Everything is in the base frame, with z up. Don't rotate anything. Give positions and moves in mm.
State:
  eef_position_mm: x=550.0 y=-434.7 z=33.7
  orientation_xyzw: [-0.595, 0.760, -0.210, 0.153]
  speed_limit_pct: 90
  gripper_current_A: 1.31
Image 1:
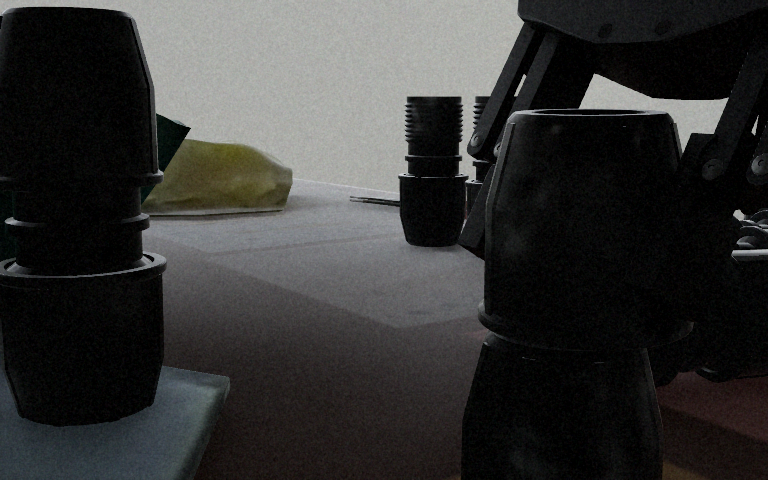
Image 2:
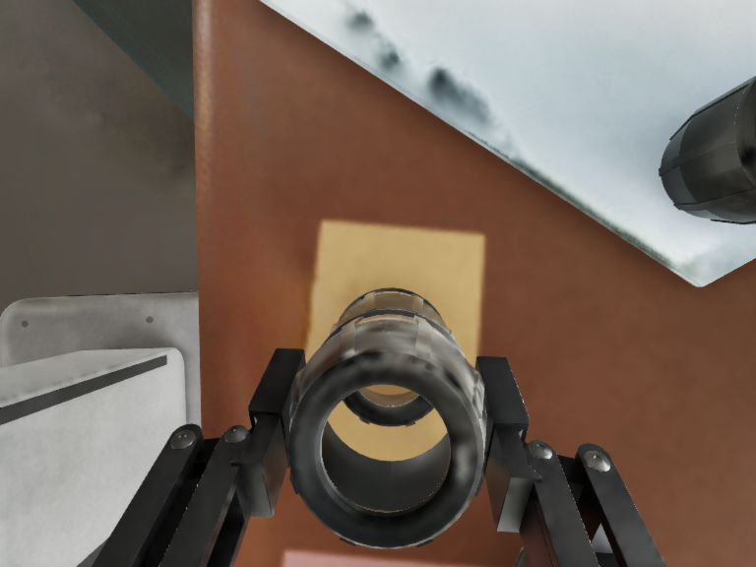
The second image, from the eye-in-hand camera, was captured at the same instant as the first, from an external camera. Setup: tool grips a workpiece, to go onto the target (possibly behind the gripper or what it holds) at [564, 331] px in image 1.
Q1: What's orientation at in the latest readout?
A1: [-0.595, 0.760, -0.210, 0.153]
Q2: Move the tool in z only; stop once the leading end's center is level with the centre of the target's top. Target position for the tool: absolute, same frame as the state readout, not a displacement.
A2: x=550.0 y=-434.7 z=31.8
